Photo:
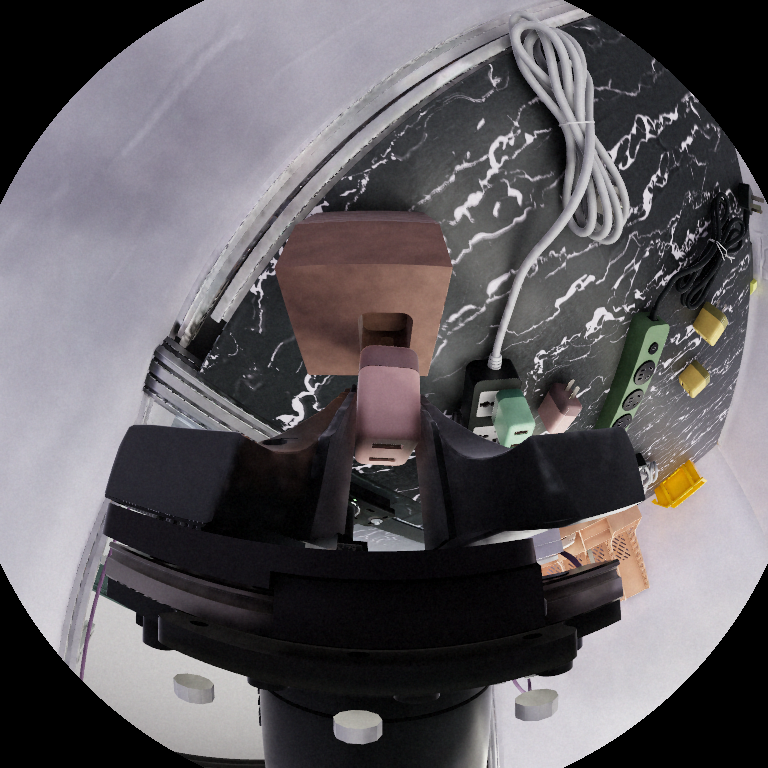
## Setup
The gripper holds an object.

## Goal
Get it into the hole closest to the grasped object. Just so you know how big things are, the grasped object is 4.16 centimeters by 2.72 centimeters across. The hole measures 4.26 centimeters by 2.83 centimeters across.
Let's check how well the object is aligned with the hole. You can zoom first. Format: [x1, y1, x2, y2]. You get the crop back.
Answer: [280, 210, 510, 440]
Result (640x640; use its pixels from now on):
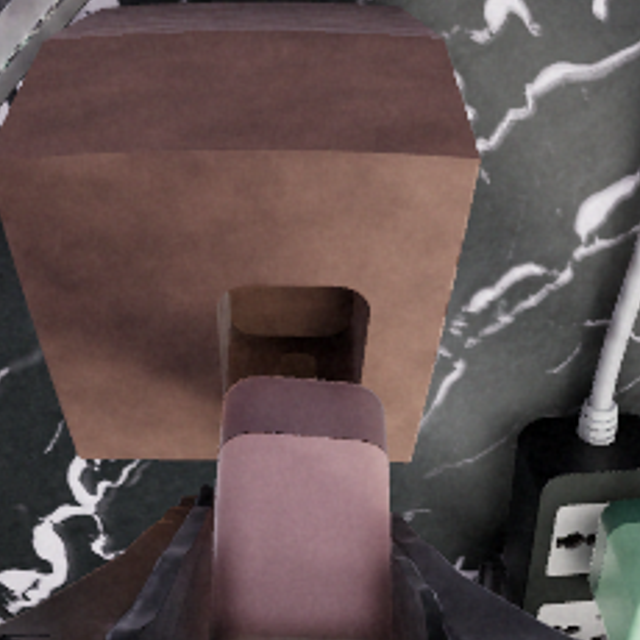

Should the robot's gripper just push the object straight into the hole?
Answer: No. Turn the object 6.0° counterclockwise, as seen from its tail end. Then push it straight in.

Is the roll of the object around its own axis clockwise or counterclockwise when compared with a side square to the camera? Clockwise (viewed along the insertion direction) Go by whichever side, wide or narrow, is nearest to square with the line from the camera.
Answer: clockwise

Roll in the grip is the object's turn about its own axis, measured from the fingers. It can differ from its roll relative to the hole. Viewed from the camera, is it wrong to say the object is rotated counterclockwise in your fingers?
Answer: Yes
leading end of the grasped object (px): (294, 376)
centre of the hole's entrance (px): (292, 363)
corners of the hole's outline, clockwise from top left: (214, 285), (373, 287), (354, 427), (225, 426)
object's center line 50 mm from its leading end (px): (292, 614)
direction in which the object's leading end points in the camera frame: [0.01, -0.84, 0.54]
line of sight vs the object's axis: 49.8°
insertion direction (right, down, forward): [0.00, -0.85, 0.53]
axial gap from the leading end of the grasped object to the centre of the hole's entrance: 3.2 mm
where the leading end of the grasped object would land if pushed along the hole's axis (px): (294, 363)
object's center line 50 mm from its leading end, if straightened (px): (294, 615)
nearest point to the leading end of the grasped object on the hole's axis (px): (292, 375)
